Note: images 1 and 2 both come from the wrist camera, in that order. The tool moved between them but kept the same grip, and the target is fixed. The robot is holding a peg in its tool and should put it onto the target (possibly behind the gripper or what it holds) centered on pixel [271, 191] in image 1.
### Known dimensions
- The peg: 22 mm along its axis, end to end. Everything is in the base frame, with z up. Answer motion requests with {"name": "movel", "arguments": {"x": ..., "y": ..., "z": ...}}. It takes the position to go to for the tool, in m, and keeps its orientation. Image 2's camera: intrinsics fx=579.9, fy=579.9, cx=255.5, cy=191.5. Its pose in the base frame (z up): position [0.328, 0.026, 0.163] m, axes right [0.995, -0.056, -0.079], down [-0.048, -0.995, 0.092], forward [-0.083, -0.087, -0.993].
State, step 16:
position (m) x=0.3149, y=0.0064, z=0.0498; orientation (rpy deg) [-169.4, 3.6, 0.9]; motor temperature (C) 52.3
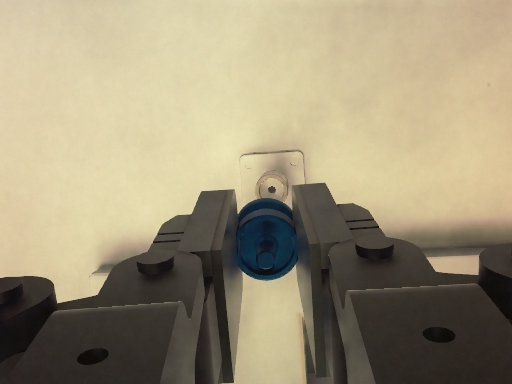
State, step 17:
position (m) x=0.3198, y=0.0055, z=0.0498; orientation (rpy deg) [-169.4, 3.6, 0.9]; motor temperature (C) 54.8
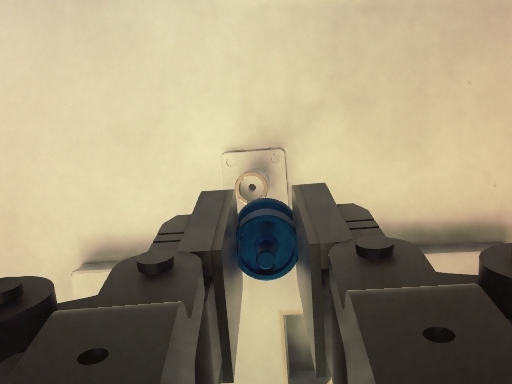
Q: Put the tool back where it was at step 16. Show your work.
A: Now at x=0.3198, y=0.0055, z=0.0498
Move by x=-0.0049, y=0.0009, z=0.0000
x: 0.3198 - 0.0049 = 0.3149
y: 0.0055 + 0.0009 = 0.0064
z: 0.0498 + 0.0000 = 0.0498
Answer: {"name": "movel", "arguments": {"x": 0.3149, "y": 0.0064, "z": 0.0498}}
